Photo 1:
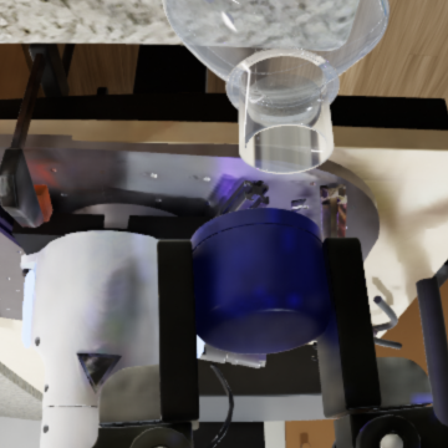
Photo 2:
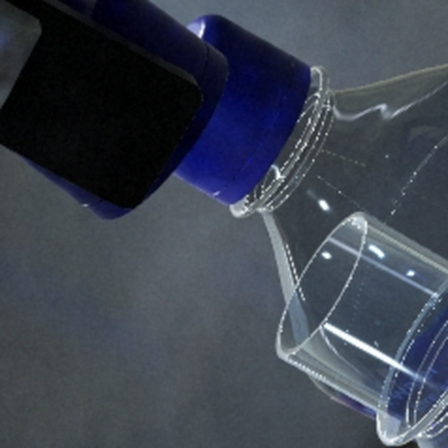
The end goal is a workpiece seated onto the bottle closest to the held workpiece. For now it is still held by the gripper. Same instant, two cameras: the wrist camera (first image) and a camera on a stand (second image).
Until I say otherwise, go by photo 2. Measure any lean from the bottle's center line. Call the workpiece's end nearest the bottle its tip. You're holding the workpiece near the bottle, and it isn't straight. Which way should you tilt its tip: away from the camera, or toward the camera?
toward

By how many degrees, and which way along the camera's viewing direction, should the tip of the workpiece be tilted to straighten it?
4° toward the camera

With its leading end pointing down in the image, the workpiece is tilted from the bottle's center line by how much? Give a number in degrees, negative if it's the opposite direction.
6

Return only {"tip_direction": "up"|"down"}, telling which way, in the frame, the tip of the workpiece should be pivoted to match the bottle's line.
{"tip_direction": "up"}

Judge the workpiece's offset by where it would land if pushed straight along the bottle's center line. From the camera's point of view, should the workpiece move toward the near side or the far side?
Toward the near side.

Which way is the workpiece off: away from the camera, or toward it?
away
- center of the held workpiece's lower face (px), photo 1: (256, 244)
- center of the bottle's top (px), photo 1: (286, 149)
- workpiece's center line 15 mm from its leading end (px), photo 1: (261, 303)
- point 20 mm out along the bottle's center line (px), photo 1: (289, 216)
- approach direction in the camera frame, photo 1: [-0.02, -0.83, 0.55]
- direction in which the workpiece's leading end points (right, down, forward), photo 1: [-0.08, -0.76, 0.64]
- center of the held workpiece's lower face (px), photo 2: (163, 137)
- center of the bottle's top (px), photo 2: (322, 285)
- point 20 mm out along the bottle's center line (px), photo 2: (209, 220)
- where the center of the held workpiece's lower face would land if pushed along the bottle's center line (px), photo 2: (333, 235)
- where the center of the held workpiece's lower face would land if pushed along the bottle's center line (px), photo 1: (253, 135)
